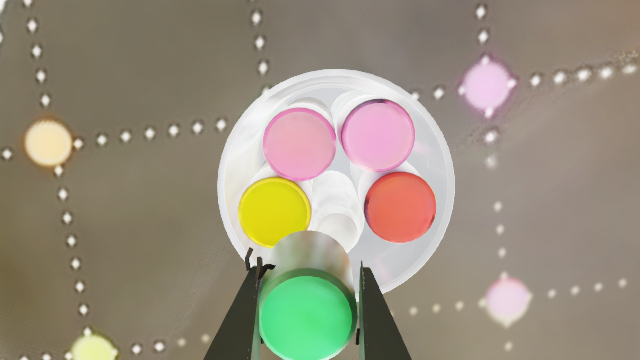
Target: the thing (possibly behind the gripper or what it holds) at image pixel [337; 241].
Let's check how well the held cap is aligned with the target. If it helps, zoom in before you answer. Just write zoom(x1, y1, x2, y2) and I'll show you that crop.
zoom(210, 190, 380, 360)
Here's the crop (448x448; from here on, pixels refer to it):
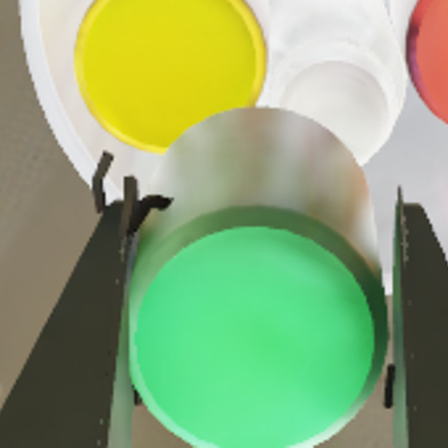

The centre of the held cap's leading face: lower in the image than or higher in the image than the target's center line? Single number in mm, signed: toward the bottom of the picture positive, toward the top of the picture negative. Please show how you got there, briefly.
Leading end at [258, 216], target at [336, 135]
Gap along the axis ≈ 34.4 mm
Pushed straight on, it lands at [261, 113]
Its miss has a component of 22.4 px toward the top of the picture
Scale that way ≈ 11.0 px/mm
Offset = 22.4 / 11.0 = 2.0 mm
Final answer: -2.0

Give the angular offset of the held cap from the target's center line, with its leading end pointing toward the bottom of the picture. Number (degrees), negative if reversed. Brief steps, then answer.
Leading end at [258, 216]
20 mm back along its center line: [255, 319]
If it were straight, that would be at [255, 302]
The difference has a component of 17.6 px toward the bottom of the picture
At about 15.61 px/mm, that's 17.6 / 15.61 = 1.1 mm
Its back end leans asin(1.1 / 20) = 3° that way, so its leading end points toward the top of the picture
Final answer: -3

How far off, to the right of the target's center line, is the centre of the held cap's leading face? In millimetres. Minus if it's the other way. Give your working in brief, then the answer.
Leading end at [258, 216], target at [336, 135]
Gap along the axis ≈ 34.4 mm
Pushed straight on, it lands at [261, 113]
Its miss has a component of 75.6 px to the left
Scale that way ≈ 11.24 px/mm
Offset = 75.6 / 11.24 = 6.7 mm
Final answer: -6.7

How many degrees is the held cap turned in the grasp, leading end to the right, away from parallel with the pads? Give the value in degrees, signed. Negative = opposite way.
0

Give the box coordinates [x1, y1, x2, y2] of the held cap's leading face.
[145, 106, 371, 322]

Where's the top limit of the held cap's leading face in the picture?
[258, 105]

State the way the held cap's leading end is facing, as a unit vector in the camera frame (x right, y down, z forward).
[-0.01, -0.20, 0.98]
